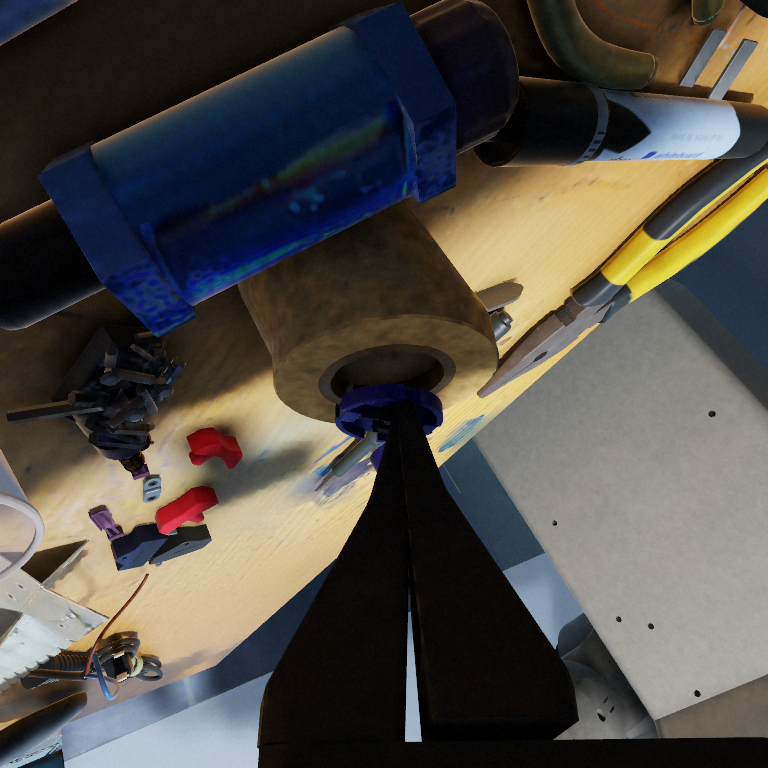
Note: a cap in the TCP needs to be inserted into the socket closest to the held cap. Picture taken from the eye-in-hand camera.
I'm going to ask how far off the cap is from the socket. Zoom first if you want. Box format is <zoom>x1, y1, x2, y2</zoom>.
<zoom>290, 280, 510, 500</zoom>
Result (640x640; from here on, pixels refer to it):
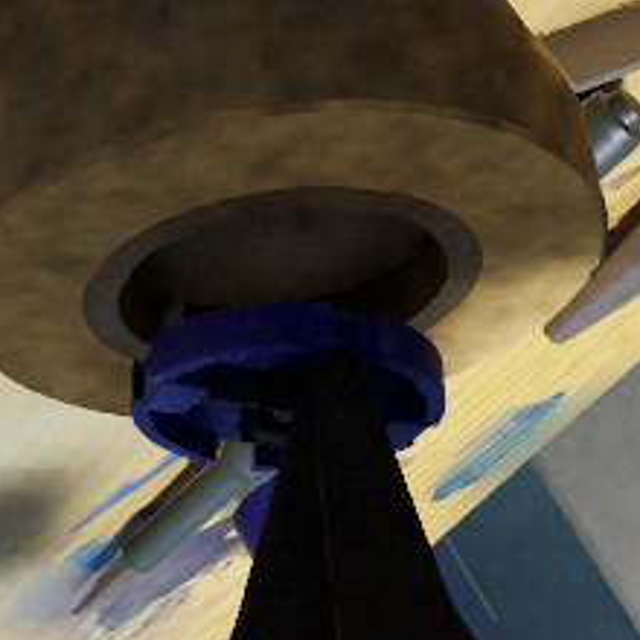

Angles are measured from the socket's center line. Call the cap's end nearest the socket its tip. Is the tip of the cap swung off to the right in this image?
Yes.

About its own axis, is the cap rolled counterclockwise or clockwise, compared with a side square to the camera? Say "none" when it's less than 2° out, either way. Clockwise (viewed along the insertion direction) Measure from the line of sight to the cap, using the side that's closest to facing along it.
clockwise

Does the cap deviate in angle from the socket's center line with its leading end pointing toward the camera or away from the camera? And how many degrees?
1° away

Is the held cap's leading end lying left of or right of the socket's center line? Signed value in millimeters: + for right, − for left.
-0.2

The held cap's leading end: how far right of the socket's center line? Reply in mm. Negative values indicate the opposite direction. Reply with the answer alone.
-0.2
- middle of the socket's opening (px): [284, 291]
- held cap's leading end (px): [286, 323]
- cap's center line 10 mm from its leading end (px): [288, 426]
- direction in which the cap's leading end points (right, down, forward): [-0.01, -0.89, 0.46]
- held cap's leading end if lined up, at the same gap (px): [288, 320]
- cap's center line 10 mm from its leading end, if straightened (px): [301, 426]
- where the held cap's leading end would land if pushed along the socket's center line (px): [282, 294]
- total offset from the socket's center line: 0.6 mm
